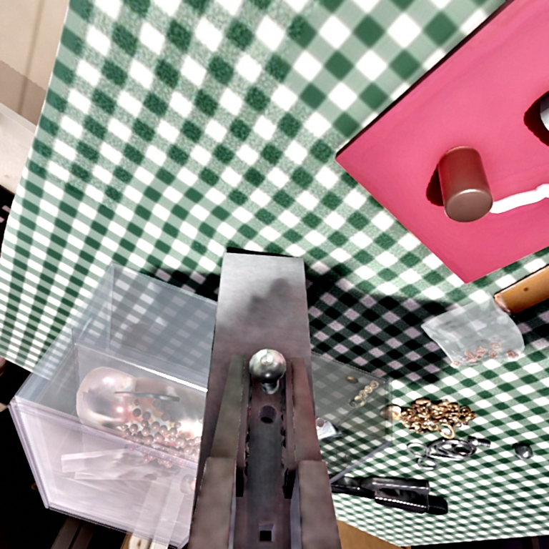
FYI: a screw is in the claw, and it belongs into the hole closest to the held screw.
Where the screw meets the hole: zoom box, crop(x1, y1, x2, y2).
crop(220, 360, 320, 460)
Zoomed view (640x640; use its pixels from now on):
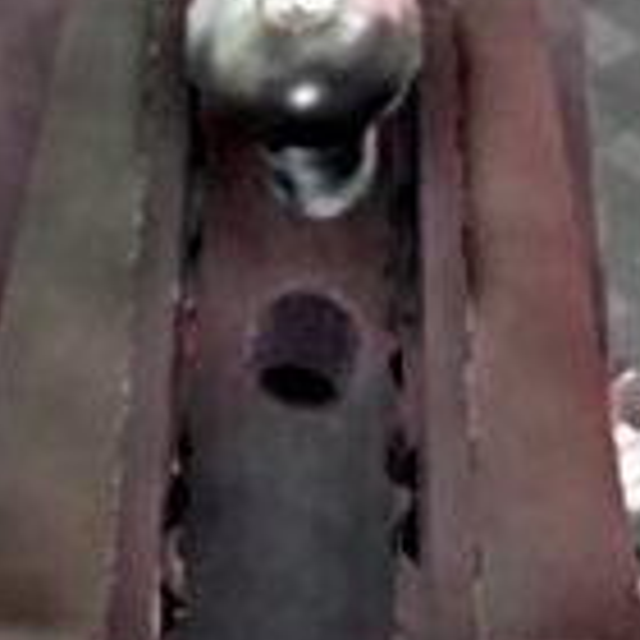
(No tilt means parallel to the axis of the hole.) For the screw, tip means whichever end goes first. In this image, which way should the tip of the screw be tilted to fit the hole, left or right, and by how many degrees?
Left, 10.0 degrees
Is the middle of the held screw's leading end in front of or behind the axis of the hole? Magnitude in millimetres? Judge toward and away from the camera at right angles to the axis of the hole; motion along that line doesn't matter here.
behind, 3.1 mm
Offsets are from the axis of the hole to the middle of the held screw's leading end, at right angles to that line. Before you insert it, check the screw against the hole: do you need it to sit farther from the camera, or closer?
Closer
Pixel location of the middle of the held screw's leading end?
(321, 166)
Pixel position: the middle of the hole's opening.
(303, 348)
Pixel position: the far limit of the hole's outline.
(314, 292)
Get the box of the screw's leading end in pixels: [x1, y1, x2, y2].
[266, 117, 377, 217]
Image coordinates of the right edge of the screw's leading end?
(377, 172)
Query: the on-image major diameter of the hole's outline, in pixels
120 px
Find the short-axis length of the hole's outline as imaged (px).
112 px
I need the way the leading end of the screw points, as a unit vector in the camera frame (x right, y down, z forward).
[0.07, 0.72, 0.69]
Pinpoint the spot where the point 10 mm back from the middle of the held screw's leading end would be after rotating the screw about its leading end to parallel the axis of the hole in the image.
(339, 68)
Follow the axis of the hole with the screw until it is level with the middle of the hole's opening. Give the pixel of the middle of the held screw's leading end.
(297, 294)
